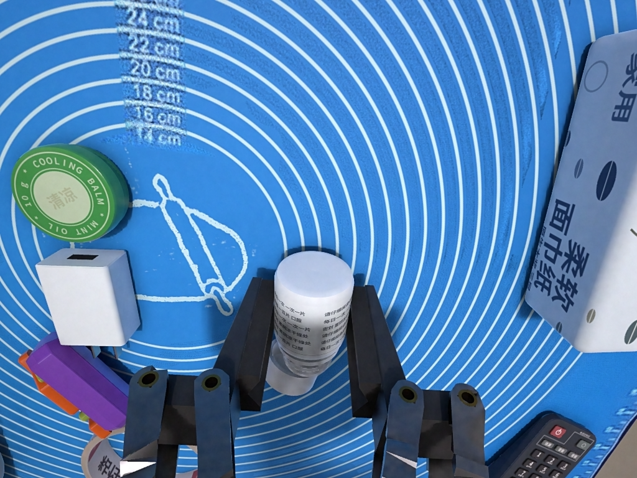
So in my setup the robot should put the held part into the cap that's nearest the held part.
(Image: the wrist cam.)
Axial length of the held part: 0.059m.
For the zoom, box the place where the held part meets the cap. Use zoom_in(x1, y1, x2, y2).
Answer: zoom_in(220, 230, 440, 450)
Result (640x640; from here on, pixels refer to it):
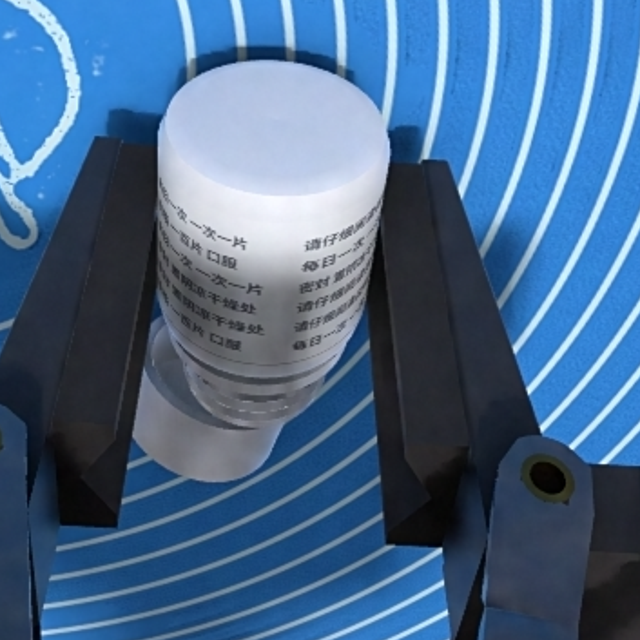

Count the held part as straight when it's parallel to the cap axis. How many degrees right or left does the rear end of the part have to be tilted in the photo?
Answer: 12° right.

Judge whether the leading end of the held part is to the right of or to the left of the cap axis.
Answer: Right

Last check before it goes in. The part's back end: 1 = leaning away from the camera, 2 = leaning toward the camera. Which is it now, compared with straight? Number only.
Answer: 2

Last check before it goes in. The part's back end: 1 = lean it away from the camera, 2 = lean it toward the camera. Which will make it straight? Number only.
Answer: 1

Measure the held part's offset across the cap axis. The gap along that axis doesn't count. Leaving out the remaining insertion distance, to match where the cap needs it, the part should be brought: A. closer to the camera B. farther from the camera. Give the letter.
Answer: B

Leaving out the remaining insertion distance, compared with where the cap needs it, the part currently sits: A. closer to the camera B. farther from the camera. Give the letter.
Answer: A
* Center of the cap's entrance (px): (221, 362)
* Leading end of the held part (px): (254, 369)
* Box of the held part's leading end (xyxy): [186, 316, 321, 428]
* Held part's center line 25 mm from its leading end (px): (262, 273)
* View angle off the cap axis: 49°
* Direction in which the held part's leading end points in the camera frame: [-0.08, 0.85, 0.52]
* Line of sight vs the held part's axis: 39°
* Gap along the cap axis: 6.7 mm
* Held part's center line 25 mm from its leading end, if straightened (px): (299, 264)
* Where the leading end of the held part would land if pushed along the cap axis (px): (242, 395)
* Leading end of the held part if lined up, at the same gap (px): (231, 336)
